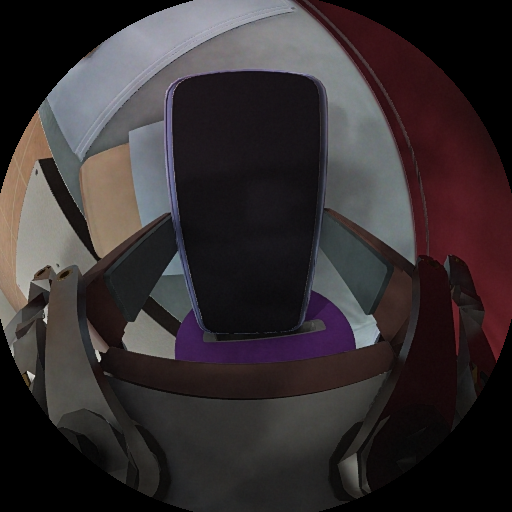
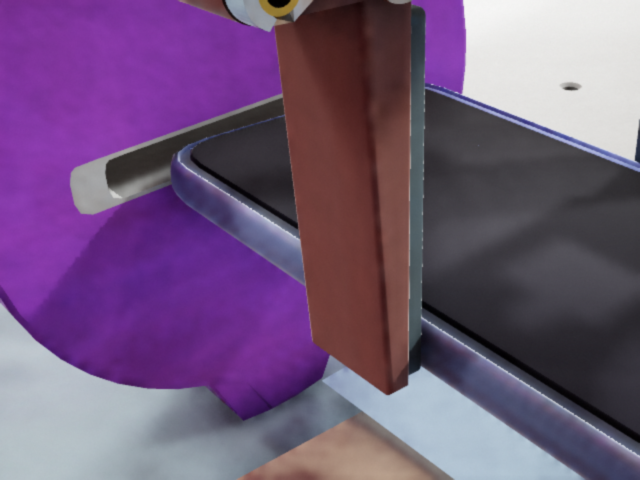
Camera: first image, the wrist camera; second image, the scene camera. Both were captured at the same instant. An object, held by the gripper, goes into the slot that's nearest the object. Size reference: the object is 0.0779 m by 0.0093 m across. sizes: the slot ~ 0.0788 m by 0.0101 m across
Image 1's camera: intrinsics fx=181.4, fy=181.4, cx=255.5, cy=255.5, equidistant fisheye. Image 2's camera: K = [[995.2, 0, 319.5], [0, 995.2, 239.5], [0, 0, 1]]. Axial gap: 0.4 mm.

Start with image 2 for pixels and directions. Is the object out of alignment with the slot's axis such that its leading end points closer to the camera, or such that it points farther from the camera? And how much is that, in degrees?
Farther, 0.9°
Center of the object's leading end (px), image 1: (251, 330)
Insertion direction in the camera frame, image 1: [0.02, 0.89, 0.46]
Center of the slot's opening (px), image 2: (256, 127)
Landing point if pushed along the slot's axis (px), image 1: (251, 330)
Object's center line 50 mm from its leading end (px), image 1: (249, 276)
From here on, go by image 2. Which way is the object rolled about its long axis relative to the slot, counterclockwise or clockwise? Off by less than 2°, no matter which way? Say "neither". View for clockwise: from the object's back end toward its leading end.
Clockwise
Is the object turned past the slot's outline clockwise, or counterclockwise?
clockwise
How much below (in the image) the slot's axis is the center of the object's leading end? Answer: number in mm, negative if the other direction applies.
-4.5
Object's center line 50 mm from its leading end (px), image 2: (434, 196)
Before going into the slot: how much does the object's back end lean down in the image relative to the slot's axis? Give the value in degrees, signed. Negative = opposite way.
0.1
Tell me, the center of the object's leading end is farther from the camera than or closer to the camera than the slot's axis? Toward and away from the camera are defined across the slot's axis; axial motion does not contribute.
Farther
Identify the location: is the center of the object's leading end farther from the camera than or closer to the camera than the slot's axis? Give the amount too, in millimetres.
Farther, 10.0 mm
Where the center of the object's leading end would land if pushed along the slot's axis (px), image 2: (292, 125)
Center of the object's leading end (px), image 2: (293, 125)
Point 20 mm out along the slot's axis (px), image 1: (266, 314)
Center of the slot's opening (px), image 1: (265, 332)
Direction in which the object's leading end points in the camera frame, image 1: [0.01, 0.88, 0.47]
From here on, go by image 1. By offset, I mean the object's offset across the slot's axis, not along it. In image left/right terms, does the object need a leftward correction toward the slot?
No
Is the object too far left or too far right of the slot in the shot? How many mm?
Left, 10.8 mm
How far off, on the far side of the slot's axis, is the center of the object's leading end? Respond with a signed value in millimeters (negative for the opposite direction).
1.9
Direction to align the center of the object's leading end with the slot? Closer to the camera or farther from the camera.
Closer
